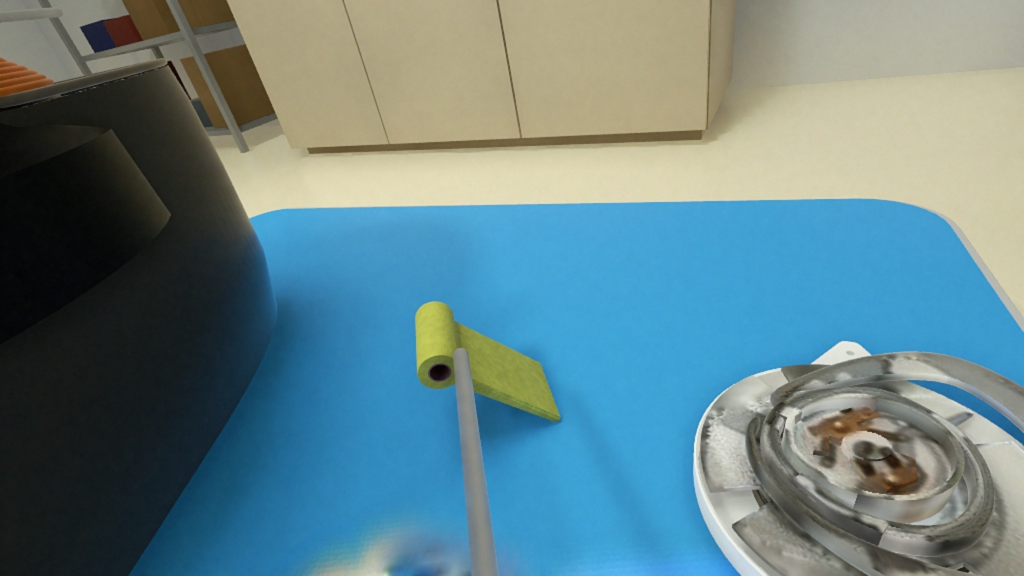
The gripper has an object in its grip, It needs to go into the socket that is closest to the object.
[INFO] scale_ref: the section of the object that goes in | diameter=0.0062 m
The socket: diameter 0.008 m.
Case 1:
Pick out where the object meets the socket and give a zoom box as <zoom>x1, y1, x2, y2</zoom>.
<zoom>390, 290, 520, 420</zoom>
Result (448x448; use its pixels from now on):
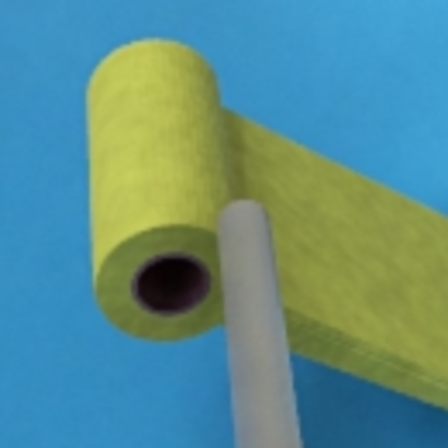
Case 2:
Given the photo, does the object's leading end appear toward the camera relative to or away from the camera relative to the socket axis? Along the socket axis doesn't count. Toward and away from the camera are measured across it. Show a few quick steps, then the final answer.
Leading end at (243, 220), socket at (171, 284)
Gap along the axis ≈ 1.4 mm
Pushed straight in, it lands at (242, 213)
Its miss has a component of 60.7 px toward the camera
Scale that way ≈ 6.82 px/mm
Offset = 60.7 / 6.82 = 8.9 mm
Final answer: Toward
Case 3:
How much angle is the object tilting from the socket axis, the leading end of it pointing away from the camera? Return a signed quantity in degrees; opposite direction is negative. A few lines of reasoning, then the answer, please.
If it were straight, the object would be seen about 38° from end-on
It's seen about 33° from end-on
Its tail end leans 38 - 33 = 5° toward the camera, so its leading end points away from the camera
Final answer: 5
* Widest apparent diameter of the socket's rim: 69 px
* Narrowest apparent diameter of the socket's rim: 53 px
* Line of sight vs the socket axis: 40°
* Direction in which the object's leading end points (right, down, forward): [-0.16, -0.42, 0.89]
